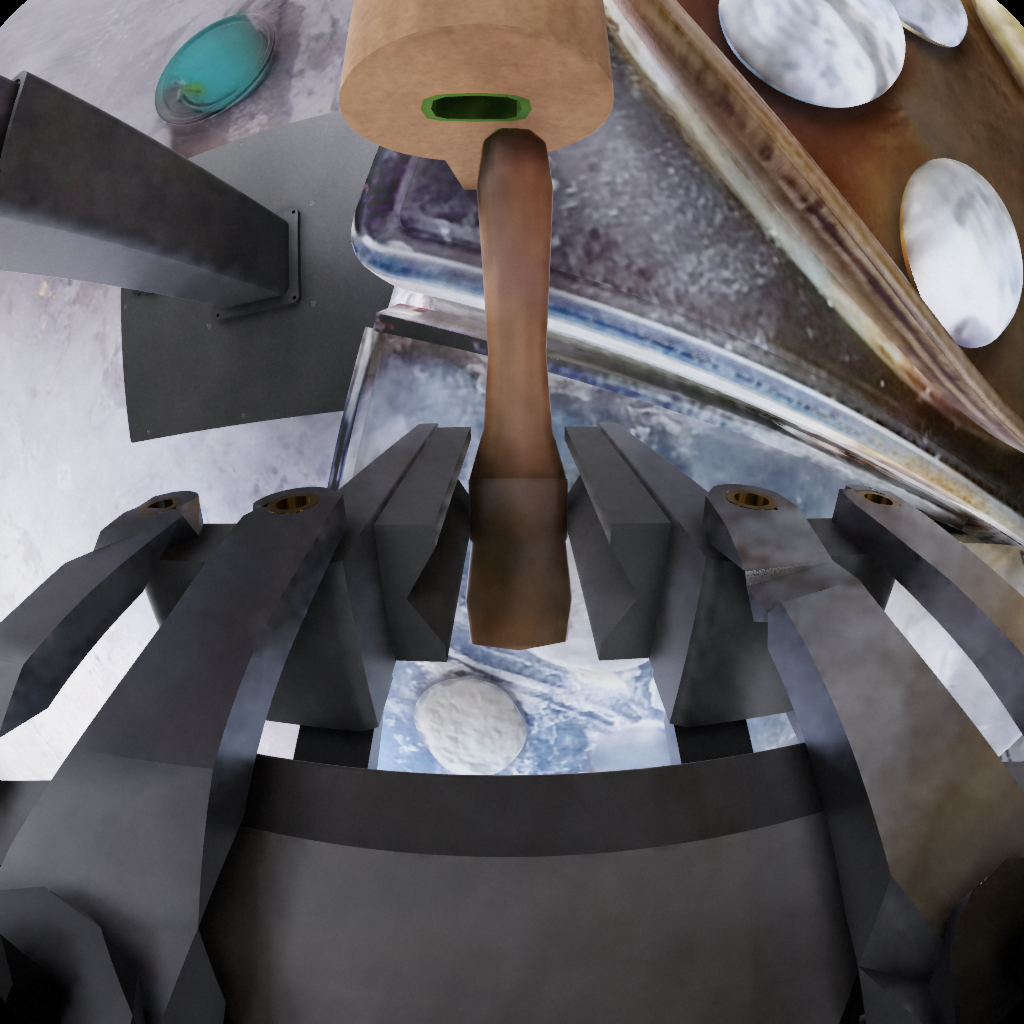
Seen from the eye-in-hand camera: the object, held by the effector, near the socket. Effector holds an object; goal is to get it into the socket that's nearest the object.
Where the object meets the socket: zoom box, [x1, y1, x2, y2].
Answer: [350, 20, 660, 330]
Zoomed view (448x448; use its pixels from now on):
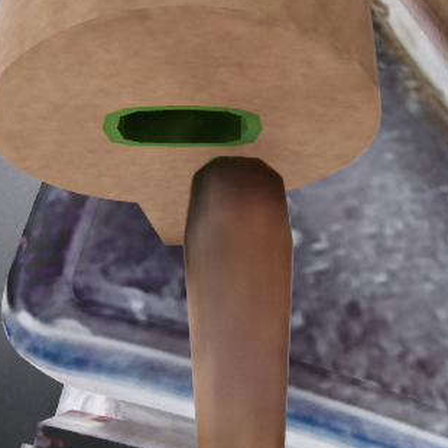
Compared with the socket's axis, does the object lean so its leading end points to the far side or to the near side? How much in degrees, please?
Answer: 14 degrees to the far side
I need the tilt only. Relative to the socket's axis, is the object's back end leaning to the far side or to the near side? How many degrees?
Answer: 14 degrees to the near side
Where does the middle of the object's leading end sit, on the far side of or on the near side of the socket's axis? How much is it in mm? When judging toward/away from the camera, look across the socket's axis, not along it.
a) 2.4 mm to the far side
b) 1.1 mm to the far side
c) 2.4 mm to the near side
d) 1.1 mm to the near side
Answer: d
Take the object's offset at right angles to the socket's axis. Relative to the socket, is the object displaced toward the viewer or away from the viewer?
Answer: Toward the viewer
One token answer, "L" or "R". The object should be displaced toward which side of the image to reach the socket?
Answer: L
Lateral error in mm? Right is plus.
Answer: 10.6 mm
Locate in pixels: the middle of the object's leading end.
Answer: [237, 161]
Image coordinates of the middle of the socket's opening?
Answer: [182, 127]
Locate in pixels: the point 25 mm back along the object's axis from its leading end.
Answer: [239, 255]
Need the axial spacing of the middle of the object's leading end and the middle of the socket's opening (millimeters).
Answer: 9.5
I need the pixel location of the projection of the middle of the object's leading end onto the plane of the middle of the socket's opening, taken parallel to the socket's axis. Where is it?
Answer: [237, 123]
